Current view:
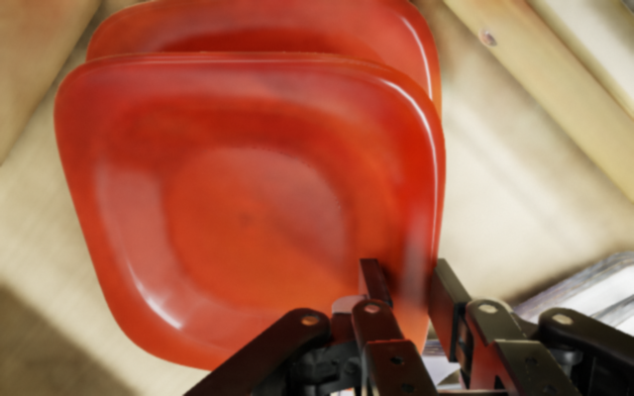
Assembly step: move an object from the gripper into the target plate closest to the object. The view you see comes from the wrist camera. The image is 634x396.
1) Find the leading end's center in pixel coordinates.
(254, 232)
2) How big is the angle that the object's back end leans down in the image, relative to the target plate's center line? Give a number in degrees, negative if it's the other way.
+7
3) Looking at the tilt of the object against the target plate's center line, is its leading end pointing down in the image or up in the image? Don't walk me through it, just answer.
up
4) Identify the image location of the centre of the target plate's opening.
(258, 183)
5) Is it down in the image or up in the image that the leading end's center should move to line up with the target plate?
up
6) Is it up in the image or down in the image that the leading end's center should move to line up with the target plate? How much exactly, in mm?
up, 17.6 mm
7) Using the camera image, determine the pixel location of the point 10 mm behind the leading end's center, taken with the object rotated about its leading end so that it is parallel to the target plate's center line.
(247, 242)
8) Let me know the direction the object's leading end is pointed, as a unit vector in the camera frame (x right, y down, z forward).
[0.20, -0.44, 0.87]
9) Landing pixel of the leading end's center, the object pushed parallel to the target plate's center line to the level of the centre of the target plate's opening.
(263, 219)
